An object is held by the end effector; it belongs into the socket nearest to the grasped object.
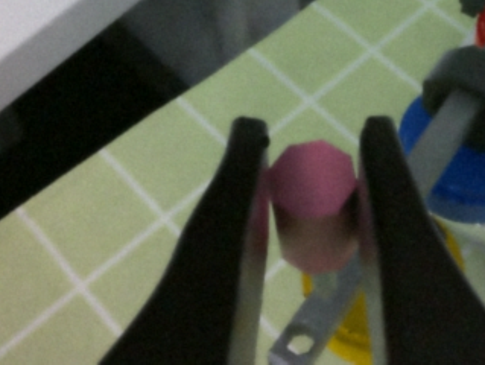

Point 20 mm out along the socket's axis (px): [294, 303]
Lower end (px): [325, 294]
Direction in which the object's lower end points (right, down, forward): [0.01, 0.66, 0.75]
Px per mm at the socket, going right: 4.3
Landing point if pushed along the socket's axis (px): [329, 337]
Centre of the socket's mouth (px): [299, 338]
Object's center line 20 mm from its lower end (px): [320, 251]
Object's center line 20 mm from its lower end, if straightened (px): [321, 251]
